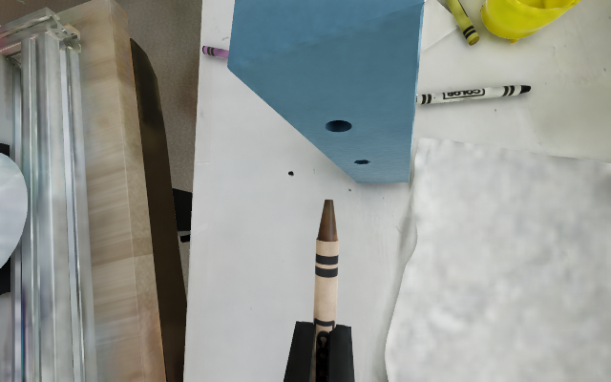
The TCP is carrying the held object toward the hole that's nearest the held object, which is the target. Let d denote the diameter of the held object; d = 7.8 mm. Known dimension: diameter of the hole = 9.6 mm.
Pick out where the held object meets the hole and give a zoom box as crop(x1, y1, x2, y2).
crop(230, 50, 480, 300)
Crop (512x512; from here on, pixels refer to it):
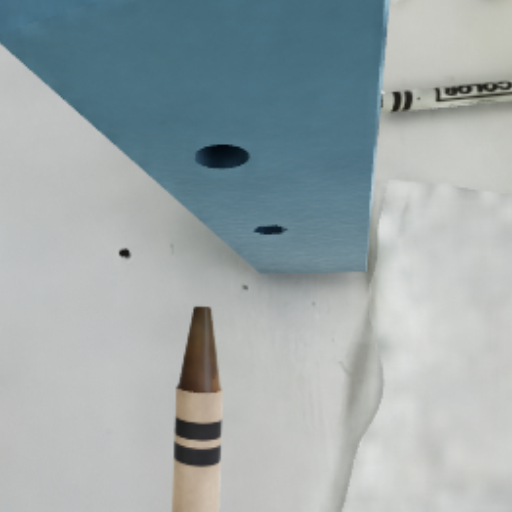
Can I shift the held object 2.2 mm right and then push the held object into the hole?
No. Tilt the held object's rear end 7° closer to the camera, pivoting on its leading end. Then make that move, and push it straight in.
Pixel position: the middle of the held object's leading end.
[202, 306]
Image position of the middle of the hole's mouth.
[221, 157]
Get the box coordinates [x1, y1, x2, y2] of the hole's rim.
[193, 144, 249, 168]
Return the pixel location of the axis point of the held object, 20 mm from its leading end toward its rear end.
[198, 426]
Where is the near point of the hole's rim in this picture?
[222, 144]
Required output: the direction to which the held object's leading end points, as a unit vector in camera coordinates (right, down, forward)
[0.04, -1.00, 0.01]
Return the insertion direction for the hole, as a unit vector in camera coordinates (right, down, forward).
[0.06, -0.99, 0.14]
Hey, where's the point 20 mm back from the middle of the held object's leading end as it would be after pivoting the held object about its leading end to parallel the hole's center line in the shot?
[197, 429]
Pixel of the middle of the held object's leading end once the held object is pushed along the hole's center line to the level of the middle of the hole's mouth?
[208, 158]
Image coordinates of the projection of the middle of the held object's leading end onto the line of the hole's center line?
[215, 306]
